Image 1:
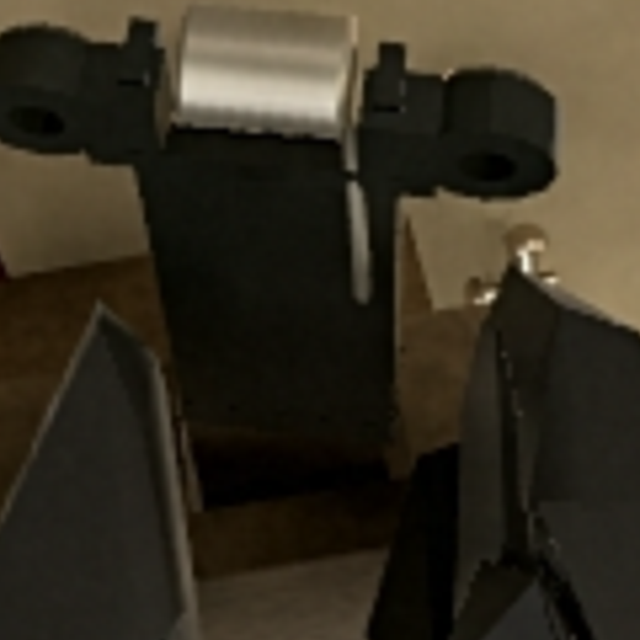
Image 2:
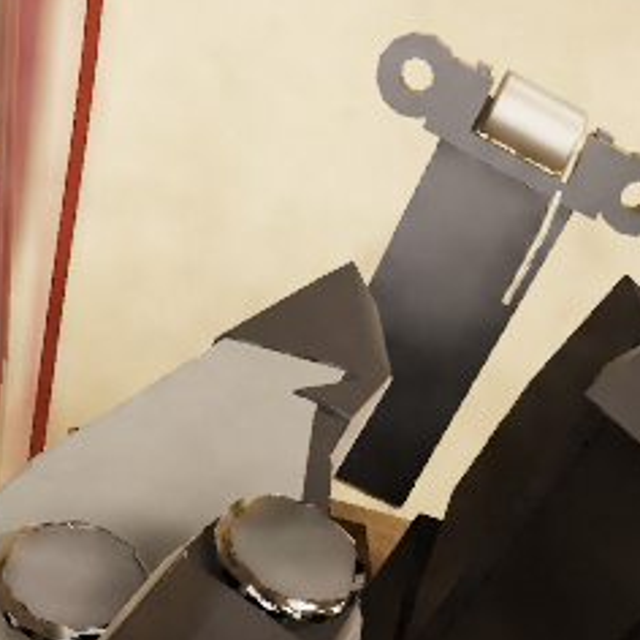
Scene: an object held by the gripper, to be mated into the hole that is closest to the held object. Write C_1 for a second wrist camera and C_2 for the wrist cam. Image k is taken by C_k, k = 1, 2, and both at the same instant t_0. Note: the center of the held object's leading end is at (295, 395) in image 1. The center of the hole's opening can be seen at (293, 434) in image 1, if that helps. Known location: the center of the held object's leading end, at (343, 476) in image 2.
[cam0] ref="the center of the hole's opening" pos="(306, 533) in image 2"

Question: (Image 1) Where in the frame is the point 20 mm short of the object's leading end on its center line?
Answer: (285, 274)
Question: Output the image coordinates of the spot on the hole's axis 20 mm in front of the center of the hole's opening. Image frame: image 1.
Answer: (287, 352)
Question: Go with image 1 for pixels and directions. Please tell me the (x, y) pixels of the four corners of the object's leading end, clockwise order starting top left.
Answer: (201, 339), (402, 362), (393, 453), (186, 429)
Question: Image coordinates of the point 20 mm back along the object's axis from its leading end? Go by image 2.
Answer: (417, 337)
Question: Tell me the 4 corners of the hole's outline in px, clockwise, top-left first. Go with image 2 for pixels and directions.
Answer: (241, 491), (365, 524), (372, 575), (240, 543)
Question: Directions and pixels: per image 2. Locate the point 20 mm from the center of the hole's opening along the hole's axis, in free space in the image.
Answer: (376, 414)
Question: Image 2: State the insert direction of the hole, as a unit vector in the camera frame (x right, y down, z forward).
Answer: [-0.46, 0.73, 0.50]
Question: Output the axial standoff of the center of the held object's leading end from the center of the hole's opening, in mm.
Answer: 10
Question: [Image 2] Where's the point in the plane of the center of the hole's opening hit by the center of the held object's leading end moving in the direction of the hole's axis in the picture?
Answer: (309, 534)
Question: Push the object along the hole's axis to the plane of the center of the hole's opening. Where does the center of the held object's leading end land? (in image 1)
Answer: (298, 434)
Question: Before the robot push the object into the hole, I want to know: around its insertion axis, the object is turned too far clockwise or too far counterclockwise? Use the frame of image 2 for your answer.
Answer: Too far clockwise
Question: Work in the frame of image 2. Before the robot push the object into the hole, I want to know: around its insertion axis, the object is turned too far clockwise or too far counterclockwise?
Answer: Too far clockwise
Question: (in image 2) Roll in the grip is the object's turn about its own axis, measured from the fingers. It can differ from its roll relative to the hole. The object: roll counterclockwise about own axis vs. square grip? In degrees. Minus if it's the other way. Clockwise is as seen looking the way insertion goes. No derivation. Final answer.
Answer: -11
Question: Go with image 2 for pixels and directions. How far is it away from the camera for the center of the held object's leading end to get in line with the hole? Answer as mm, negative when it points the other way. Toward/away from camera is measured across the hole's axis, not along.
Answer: 0
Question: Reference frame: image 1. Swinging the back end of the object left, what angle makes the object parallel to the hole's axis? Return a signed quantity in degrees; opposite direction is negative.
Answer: 0
